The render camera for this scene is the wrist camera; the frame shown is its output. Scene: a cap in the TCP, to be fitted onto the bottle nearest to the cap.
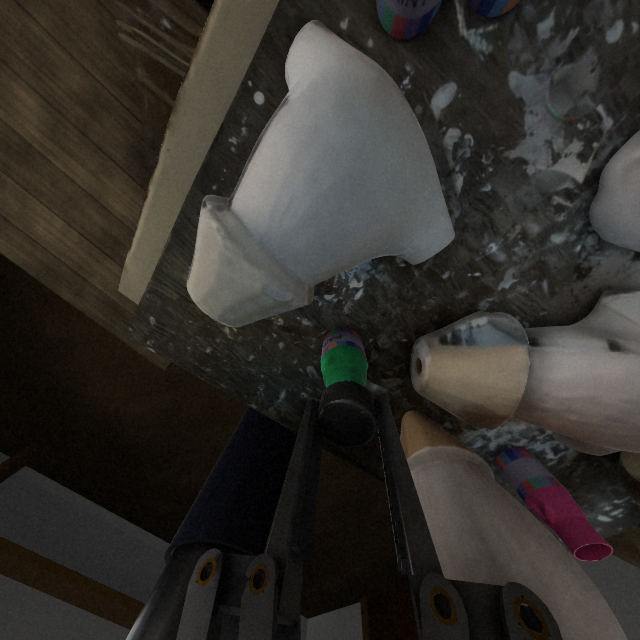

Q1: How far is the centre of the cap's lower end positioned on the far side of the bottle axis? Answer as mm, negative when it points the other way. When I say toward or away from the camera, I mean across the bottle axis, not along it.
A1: 2.2
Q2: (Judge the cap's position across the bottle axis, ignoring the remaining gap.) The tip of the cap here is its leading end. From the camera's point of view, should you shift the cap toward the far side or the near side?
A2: The near side
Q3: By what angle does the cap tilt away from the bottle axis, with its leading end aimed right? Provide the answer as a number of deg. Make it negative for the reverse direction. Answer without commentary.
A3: 5.2
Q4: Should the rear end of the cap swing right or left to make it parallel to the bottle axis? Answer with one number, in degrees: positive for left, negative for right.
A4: -5.2
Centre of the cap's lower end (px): (347, 403)
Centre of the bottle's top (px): (346, 398)
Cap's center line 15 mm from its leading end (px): (346, 422)
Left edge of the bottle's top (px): (325, 398)
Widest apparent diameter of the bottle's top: 43 px
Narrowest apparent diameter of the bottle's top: 34 px
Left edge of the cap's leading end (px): (320, 402)
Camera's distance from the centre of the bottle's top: 14.1 cm
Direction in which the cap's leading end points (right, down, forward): [0.17, -0.32, 0.93]
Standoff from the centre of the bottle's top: 2.6 mm
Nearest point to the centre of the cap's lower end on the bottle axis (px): (346, 400)
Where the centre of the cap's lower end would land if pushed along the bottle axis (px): (347, 400)
